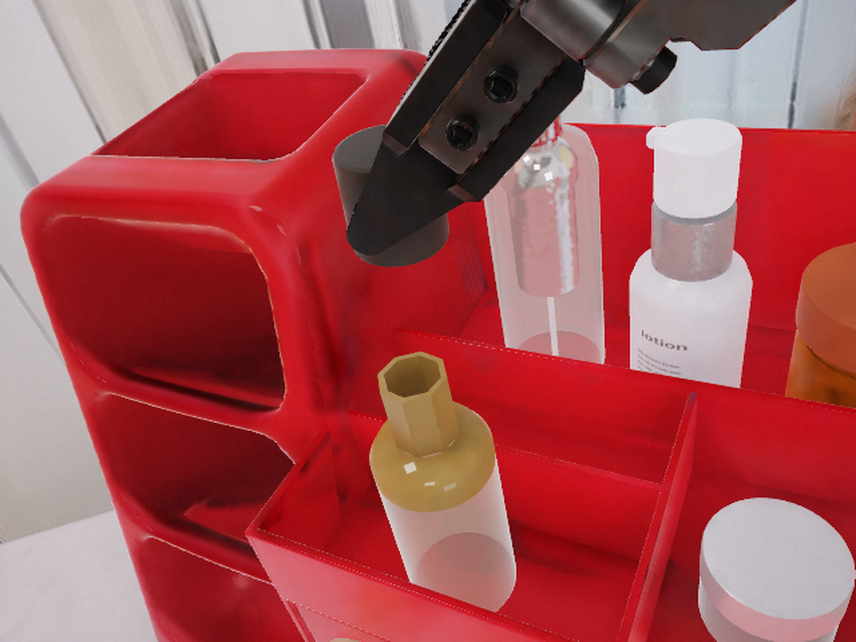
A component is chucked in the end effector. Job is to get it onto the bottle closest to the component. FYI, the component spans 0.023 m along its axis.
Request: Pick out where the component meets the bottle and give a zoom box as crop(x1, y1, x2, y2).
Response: crop(290, 200, 580, 490)
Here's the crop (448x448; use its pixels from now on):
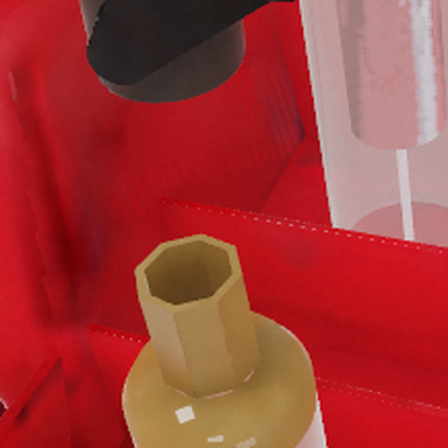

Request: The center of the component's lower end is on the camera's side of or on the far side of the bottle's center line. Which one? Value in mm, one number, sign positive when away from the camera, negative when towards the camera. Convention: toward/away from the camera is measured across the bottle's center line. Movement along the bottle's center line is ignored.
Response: 9

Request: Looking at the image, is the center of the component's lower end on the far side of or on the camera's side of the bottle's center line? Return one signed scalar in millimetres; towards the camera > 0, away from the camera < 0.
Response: -9

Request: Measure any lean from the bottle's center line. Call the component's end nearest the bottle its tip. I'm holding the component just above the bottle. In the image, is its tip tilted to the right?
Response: No

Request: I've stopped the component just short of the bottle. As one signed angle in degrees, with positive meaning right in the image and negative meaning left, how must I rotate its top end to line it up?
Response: -3.0°

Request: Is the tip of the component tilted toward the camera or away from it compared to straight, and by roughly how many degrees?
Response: Away from the camera, 2.0°

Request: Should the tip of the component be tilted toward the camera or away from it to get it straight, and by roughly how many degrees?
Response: Toward the camera, 2.0°
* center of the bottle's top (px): [188, 272]
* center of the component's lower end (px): [170, 61]
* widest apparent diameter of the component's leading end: 152 px
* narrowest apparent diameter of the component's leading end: 84 px
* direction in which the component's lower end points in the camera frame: [0.12, 0.76, 0.64]
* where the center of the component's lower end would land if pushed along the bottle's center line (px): [210, 230]
